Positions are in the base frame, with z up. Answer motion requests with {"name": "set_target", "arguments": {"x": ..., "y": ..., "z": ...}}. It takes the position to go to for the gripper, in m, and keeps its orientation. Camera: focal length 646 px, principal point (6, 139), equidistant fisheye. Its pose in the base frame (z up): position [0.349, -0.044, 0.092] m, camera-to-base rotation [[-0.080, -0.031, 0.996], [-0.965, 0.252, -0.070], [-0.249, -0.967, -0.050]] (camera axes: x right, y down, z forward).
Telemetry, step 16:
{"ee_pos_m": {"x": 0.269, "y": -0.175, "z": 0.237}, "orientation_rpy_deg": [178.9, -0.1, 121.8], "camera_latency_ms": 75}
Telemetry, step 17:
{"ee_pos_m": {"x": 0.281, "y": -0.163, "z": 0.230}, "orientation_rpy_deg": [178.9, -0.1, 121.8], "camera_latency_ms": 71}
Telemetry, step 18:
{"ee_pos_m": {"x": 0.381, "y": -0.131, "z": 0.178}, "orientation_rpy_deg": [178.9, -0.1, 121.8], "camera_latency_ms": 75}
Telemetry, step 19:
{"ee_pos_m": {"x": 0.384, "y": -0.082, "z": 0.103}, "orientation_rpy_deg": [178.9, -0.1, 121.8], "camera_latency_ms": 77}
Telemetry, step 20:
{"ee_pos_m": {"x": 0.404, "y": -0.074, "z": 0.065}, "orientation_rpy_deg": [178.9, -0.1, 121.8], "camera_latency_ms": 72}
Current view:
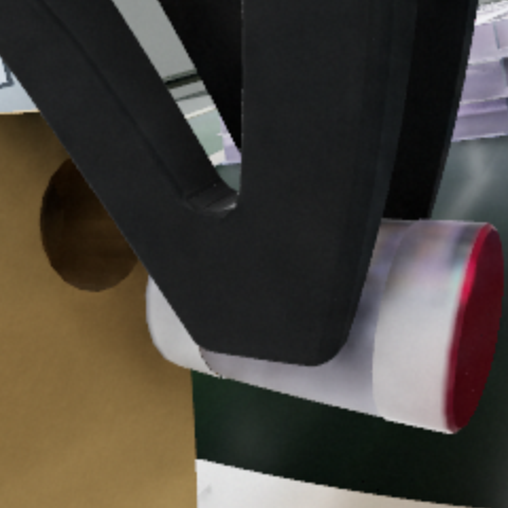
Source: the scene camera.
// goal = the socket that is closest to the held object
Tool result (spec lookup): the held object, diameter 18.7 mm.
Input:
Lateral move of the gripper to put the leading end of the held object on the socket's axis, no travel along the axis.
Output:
{"name": "set_target", "arguments": {"x": 0.405, "y": -0.076, "z": 0.073}}
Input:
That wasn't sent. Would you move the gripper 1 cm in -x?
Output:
{"name": "set_target", "arguments": {"x": 0.394, "y": -0.074, "z": 0.065}}
